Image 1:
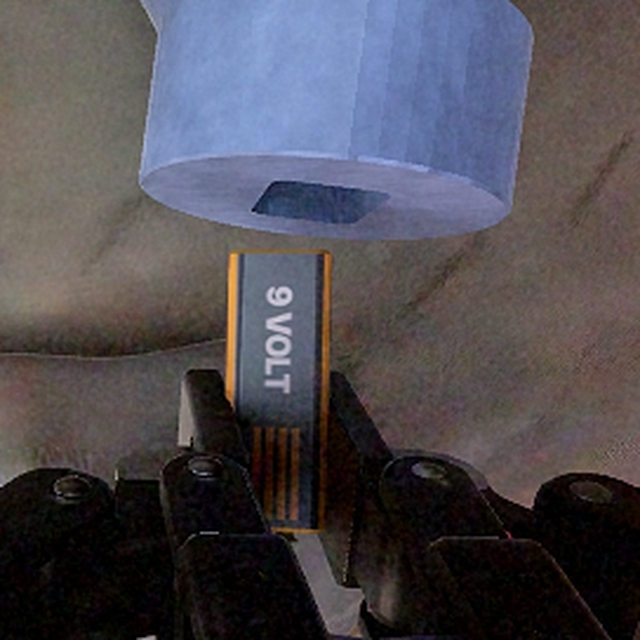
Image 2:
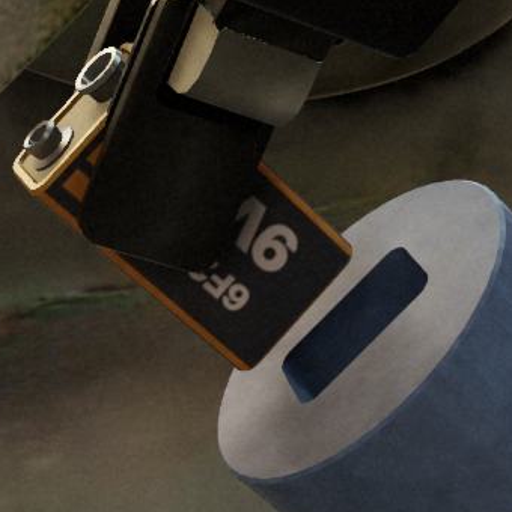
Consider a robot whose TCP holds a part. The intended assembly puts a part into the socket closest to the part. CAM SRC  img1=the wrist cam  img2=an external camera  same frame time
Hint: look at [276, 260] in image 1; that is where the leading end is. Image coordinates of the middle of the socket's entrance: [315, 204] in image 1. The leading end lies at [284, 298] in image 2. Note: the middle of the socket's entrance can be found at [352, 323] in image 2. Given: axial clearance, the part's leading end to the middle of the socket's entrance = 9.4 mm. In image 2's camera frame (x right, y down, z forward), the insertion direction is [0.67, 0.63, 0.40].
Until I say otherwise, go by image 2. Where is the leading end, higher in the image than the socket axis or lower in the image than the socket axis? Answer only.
Lower
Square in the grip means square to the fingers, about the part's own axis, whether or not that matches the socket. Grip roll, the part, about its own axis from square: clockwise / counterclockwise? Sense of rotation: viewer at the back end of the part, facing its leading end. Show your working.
Across its leading end, its midline runs from [228, 359] to [339, 236]
Square in the fingers, that would run from [225, 354] to [343, 240]
So it's rolled about 8° counterclockwise
Final answer: Counterclockwise
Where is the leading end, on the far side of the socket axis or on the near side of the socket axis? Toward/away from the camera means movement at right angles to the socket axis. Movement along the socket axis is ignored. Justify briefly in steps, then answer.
Image 2: leading end at [284, 298], socket at [352, 323]
Image 1: leading end at [276, 260], socket at [315, 204]
Let g be the gap along the axis, d the offset away from image 2's camera, and s the offset downward in image 2
s ≈ 4.4 mm
In image 2 it looks 10.6 mm out along the axis: 0.9 g + 0.43 d = 10.6
In image 1 it looks -5.3 mm across the axis (right is positive): -1.0 d - 0.08 s = -5.3
Solving: g = 9.4 mm, d = 4.9 mm
Final answer: Far side
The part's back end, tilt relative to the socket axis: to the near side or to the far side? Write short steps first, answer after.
Leading end at [284, 298]
30 mm back along its center line: [152, 179]
If it were straight, that would be at [148, 173]
The difference has a component of 6.2 px to the near side
At about 1.96 px/mm, that's 6.2 / 1.96 = 3.2 mm
Its back end leans asin(3.2 / 30) = 6° that way, so its leading end points to the far side
Final answer: Near side
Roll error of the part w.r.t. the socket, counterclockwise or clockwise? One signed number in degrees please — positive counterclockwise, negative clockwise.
7
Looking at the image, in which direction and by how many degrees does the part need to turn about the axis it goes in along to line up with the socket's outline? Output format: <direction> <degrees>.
clockwise 7
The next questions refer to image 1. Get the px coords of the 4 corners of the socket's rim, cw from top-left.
[274, 178], [396, 193], [351, 225], [249, 213]
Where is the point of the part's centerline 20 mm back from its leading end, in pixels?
[274, 376]
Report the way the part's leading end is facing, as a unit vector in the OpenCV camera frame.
[0.03, -1.00, 0.01]
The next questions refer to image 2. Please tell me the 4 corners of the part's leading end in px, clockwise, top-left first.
[318, 221], [360, 252], [247, 379], [211, 341]
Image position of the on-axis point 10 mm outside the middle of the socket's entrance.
[310, 283]
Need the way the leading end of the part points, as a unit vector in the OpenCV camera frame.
[0.63, 0.60, 0.50]
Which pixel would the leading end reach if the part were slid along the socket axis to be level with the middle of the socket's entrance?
[324, 334]
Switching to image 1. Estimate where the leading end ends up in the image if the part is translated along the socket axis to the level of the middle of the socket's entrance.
[283, 206]
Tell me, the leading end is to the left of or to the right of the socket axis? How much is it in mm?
5.3 mm left
